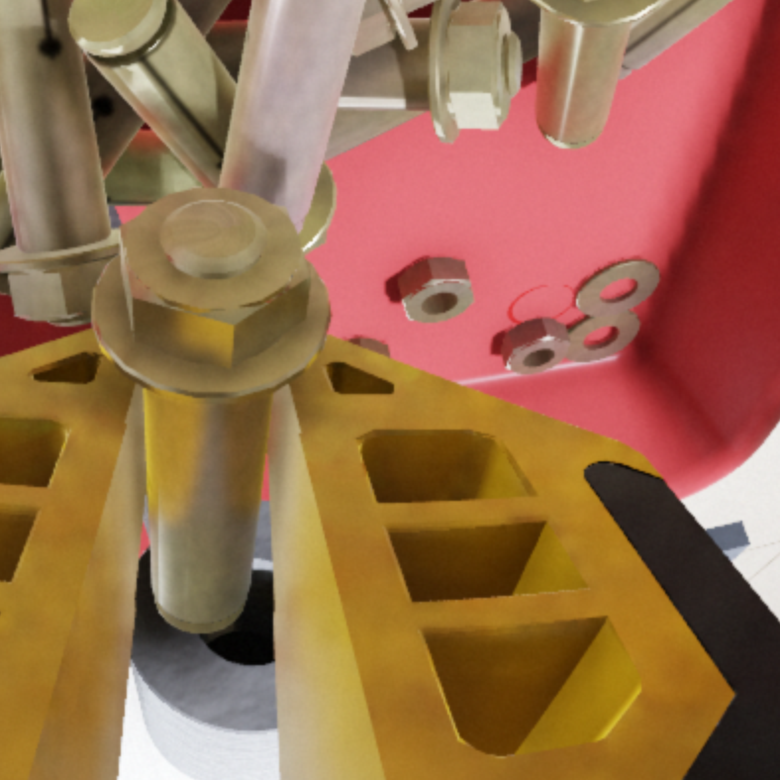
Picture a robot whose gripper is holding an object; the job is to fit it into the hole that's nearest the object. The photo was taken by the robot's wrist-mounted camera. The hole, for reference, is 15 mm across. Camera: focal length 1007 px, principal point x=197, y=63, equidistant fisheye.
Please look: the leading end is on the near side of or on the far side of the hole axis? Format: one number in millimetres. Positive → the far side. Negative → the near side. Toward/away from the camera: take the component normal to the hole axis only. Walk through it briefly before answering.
Leading end at x=200, y=595, hole at x=252, y=611
Gap along the axis ≈ 10.9 mm
Pushed straight in, it lands at x=199, y=621
Its miss has a component of 14.5 px to the near side
Scale that way ≈ 7.14 px/mm
Offset = 14.5 / 7.14 = 2.0 mm
Answer: -2.0
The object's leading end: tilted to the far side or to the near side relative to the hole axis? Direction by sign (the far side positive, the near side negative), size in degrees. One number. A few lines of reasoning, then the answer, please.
If it were straight, the object would be seen about 19° from end-on
It's seen about 26° from end-on
Its back end leans 26 - 19 = 7° to the far side, so its leading end points to the near side
Answer: -7
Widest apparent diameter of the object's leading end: 92 px
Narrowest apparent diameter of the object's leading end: 79 px
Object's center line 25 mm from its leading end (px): x=204, y=485
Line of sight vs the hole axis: 18°
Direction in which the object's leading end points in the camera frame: [-0.01, 0.84, 0.55]
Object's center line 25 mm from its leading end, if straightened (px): x=201, y=514
